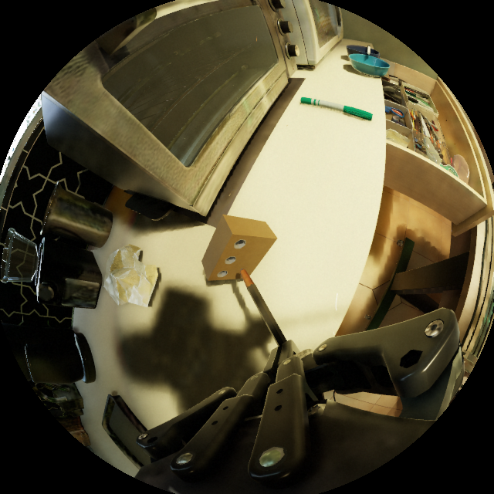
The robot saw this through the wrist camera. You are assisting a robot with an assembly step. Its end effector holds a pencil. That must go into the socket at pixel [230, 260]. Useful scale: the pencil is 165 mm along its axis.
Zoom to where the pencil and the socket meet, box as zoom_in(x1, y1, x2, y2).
zoom_in(190, 240, 290, 340)
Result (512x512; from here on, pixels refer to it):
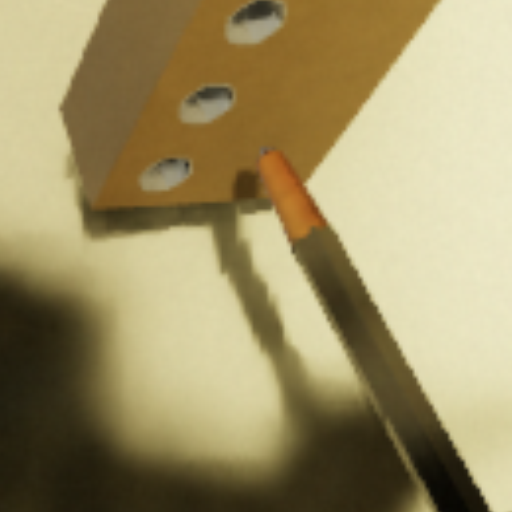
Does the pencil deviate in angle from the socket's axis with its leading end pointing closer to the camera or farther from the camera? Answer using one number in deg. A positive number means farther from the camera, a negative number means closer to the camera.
-4.6
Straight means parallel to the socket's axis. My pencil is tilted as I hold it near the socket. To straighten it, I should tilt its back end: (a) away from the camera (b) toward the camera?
b
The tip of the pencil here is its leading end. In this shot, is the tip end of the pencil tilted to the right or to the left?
It's tilted to the left.
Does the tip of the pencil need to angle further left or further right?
Further right
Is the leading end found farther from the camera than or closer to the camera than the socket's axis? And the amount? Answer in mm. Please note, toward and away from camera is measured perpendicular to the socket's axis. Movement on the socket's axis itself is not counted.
4.3 mm farther
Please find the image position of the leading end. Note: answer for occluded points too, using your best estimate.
(262, 145)
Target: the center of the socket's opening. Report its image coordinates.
(207, 104)
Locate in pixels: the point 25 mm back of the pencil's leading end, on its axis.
(331, 274)
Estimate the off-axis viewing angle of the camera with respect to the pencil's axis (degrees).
64.1
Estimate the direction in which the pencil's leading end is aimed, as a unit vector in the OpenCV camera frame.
[-0.44, -0.74, 0.52]
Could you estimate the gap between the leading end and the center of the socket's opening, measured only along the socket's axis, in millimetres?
9.1
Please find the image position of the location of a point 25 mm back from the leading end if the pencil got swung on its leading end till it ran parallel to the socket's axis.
(324, 273)
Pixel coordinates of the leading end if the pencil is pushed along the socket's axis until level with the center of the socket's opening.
(242, 103)
